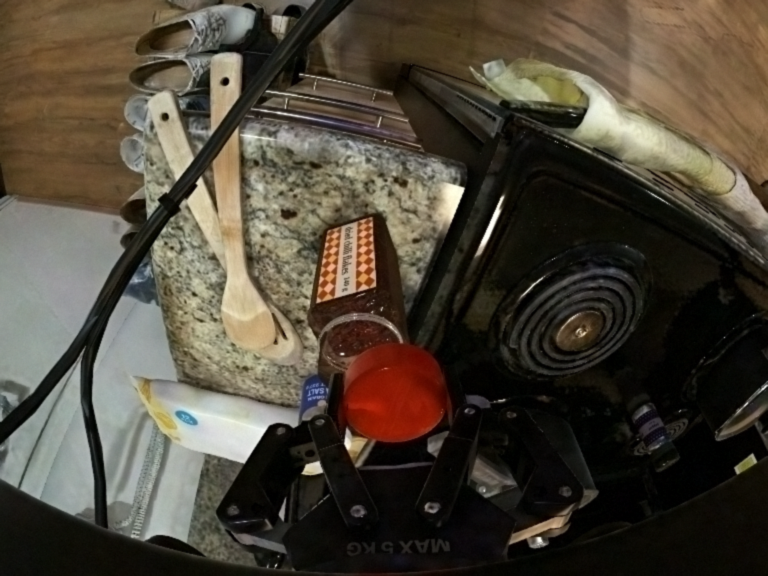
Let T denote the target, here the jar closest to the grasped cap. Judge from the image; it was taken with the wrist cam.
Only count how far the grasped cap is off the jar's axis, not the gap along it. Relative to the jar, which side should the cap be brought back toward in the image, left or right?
Left

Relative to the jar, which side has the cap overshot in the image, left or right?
Right

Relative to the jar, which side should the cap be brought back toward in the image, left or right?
Left

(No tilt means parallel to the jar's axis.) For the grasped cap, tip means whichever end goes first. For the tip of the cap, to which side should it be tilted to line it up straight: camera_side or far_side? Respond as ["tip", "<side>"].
["tip", "camera_side"]

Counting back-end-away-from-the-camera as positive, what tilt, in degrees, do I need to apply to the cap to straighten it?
16 degrees
